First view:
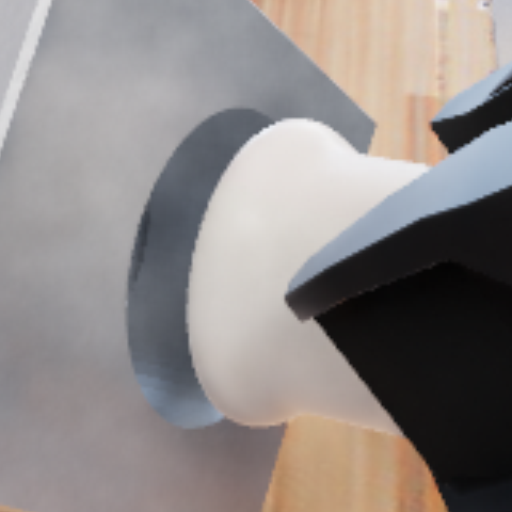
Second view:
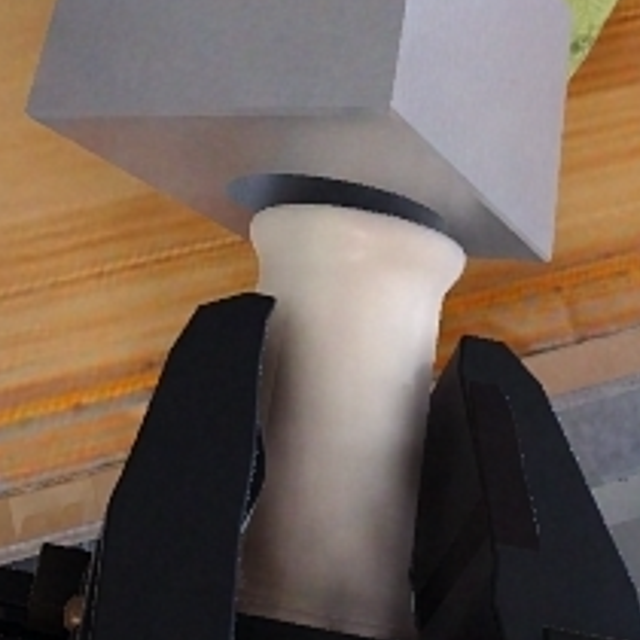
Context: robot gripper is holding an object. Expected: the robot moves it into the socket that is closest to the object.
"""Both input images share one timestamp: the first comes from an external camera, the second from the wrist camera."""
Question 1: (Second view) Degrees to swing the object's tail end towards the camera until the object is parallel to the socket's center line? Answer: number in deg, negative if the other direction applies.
0

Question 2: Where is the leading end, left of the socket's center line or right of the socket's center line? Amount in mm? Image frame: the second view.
4 mm right

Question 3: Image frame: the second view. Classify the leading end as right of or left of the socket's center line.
Right

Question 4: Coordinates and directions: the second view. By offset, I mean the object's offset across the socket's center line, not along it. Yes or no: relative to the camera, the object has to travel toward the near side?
Yes

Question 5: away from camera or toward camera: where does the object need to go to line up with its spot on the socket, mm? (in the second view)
toward camera, 4 mm
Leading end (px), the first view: (268, 270)
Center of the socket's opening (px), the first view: (223, 269)
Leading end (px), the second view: (357, 234)
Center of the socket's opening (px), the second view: (334, 209)
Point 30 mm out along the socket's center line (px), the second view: (297, 431)
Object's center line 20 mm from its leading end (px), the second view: (335, 377)
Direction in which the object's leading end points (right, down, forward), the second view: [0.20, -0.91, 0.36]
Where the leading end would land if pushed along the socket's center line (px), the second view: (359, 220)
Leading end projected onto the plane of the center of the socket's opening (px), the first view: (251, 267)
